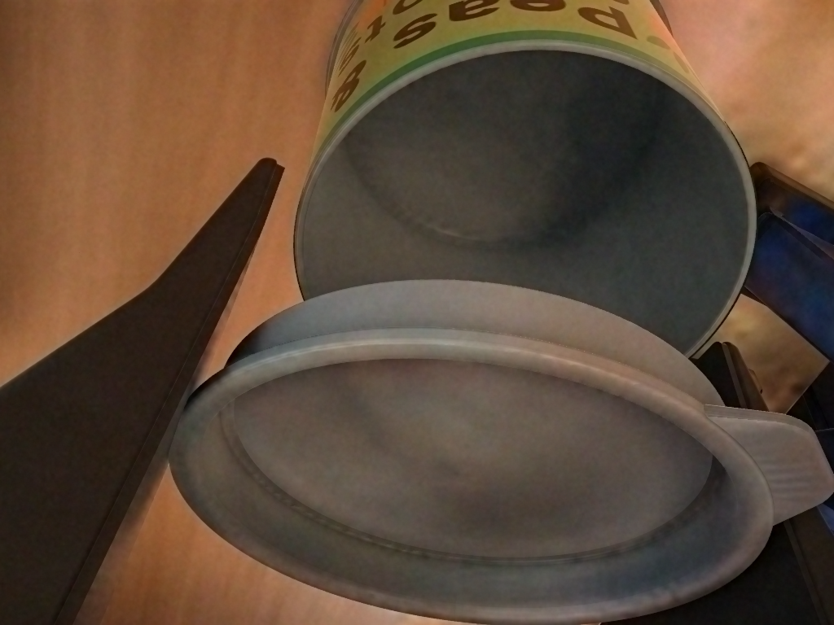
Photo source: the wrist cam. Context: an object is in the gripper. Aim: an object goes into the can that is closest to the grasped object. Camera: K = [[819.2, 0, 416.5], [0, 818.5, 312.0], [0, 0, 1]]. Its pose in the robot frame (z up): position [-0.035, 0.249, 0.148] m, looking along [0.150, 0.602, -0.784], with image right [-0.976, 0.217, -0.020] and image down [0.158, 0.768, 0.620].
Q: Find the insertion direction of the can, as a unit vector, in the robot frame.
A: [0.00, 0.00, -1.00]

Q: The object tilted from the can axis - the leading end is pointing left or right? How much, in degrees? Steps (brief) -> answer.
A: Leading end at (466, 445)
10 mm back along its center line: (458, 523)
If it were straight, that would be at (468, 513)
The difference has a component of 12.4 px left
At about 9.08 px/mm, that's 12.4 / 9.08 = 1.4 mm
Its rear end leans asin(1.4 / 10) = 8° that way, so its leading end points right
=> Right, 8°

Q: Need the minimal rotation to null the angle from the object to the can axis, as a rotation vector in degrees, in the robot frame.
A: [11, -9, 0]

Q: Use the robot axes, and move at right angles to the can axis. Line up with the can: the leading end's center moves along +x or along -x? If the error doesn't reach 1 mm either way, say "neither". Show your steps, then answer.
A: Move right ≈ 9.0 mm, along [-1.00, 0.09, 0.00]
Move to the far side ≈ -6.2 mm, along [0.09, 1.00, 0.00]
x: 9.0 × -1.0 + -6.2 × 0.09 = -9.6 mm
=> -x

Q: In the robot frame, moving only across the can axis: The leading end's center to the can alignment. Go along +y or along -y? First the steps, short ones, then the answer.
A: Move right ≈ 9.0 mm, along [-1.00, 0.09, 0.00]
Move to the far side ≈ -6.2 mm, along [0.09, 1.00, 0.00]
y: 9.0 × 0.09 + -6.2 × 1.0 = -5.4 mm
=> -y

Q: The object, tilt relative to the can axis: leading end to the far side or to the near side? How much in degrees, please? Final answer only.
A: Near side, 11°

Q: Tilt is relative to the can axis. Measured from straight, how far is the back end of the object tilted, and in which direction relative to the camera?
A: 11°, away from the camera

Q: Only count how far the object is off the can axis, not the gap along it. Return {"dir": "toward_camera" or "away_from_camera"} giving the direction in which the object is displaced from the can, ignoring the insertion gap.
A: {"dir": "away_from_camera"}

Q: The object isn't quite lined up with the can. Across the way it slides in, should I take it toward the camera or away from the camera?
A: toward
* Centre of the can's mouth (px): (521, 265)
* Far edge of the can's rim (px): (530, 419)
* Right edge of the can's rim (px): (748, 245)
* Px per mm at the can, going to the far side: 5.9
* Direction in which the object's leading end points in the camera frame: [0.13, -0.77, 0.63]
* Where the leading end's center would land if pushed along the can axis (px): (461, 305)
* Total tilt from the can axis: 14°
